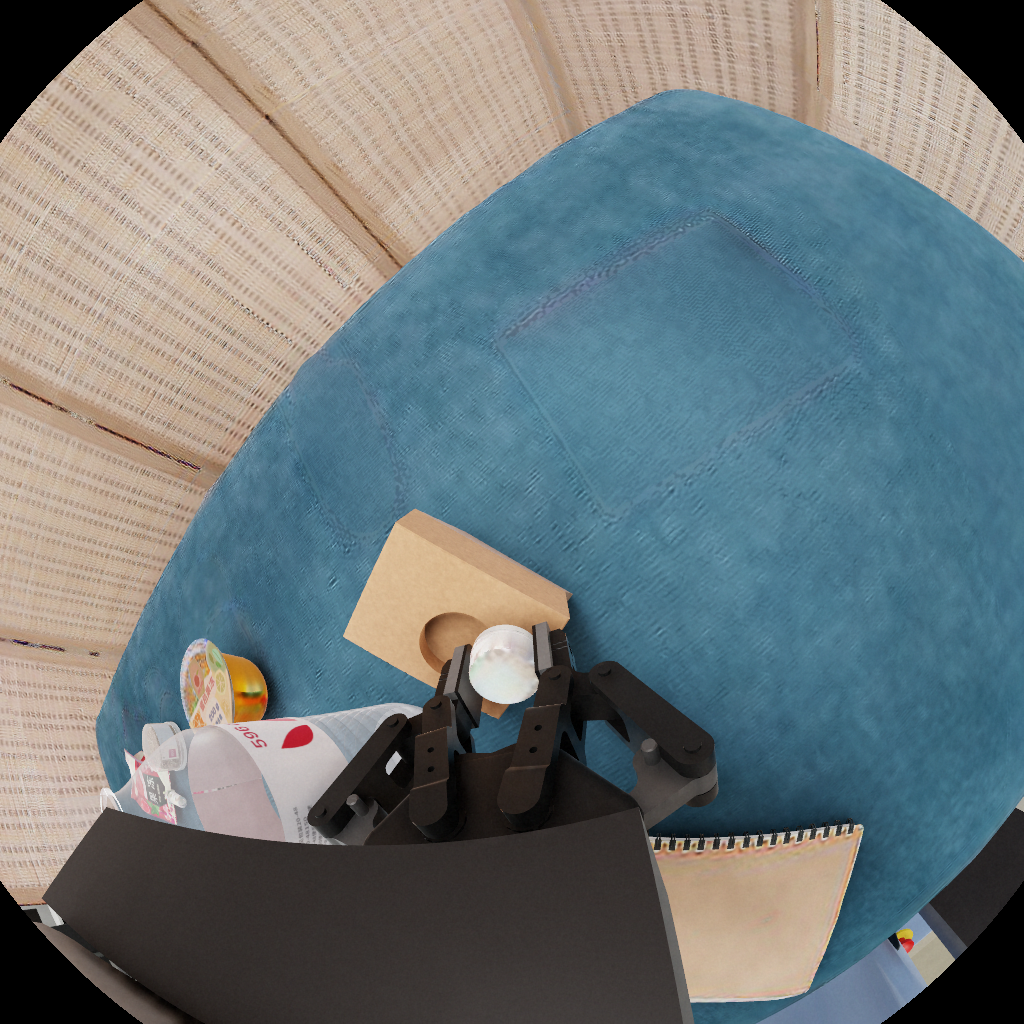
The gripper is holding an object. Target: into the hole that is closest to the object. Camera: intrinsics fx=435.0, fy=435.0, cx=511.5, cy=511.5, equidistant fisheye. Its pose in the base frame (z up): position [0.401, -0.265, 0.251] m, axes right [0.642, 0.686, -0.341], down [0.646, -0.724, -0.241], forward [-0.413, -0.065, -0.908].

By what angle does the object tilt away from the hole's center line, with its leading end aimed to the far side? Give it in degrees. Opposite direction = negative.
-2
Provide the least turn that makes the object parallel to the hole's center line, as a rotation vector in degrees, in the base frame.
[-1, -3, 0]
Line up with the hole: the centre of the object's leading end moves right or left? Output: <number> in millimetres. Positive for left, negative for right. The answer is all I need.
23
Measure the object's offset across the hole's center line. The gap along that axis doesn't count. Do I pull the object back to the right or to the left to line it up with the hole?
left
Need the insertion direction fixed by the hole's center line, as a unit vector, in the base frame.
[-0.50, 0.11, -0.86]
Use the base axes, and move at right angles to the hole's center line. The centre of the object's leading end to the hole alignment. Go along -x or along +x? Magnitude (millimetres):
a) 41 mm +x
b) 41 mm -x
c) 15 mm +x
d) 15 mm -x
d
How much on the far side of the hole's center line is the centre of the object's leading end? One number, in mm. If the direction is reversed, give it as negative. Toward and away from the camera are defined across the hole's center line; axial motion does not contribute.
-8
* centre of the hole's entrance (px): x=457, y=647
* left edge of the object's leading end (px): x=473, y=646
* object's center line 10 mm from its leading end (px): x=505, y=665
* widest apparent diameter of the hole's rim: 78 px
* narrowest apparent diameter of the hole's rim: 65 px
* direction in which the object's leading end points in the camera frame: [0.03, -0.24, 0.97]
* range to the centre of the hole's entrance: 21.6 cm
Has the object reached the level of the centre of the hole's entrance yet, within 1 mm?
no
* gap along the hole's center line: 9 mm
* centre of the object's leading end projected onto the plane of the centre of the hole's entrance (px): x=507, y=644
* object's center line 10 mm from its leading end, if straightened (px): x=505, y=664
